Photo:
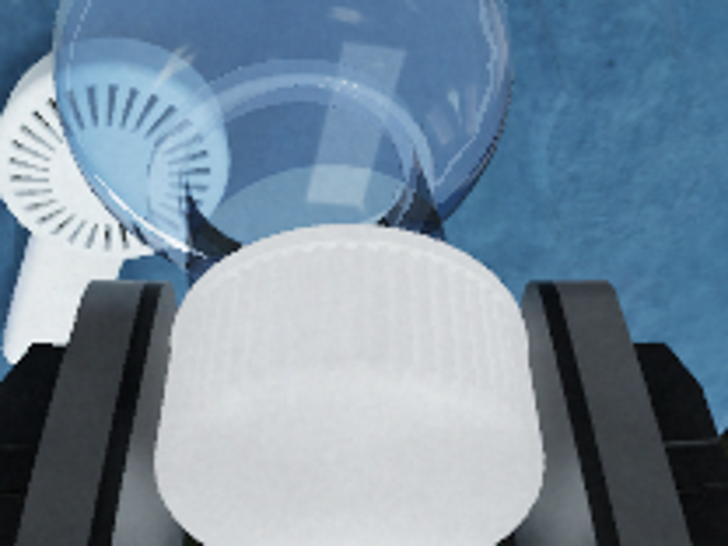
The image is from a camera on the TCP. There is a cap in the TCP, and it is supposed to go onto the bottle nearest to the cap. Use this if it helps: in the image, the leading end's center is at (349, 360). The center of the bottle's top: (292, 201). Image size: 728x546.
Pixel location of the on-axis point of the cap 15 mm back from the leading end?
(349, 503)
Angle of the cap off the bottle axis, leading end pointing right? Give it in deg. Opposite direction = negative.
+8
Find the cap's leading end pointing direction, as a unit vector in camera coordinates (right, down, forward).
[-0.03, -0.68, 0.73]
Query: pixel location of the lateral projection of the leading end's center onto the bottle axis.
(318, 360)
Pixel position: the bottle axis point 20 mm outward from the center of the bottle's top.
(314, 338)
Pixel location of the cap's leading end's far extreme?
(364, 461)
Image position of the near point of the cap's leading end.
(328, 223)
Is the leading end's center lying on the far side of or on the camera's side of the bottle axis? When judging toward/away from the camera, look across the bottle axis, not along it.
far side
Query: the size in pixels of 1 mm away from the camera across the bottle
7.2
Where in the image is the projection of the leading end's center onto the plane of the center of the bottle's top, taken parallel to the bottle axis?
(318, 201)
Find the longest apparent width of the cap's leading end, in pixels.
354 px
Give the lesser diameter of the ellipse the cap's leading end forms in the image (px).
237 px
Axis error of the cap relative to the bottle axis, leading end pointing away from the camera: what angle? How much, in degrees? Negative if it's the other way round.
+2
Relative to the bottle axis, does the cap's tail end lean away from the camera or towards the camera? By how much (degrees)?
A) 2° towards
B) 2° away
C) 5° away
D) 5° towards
A
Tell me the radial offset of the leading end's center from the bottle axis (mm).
2.8 mm
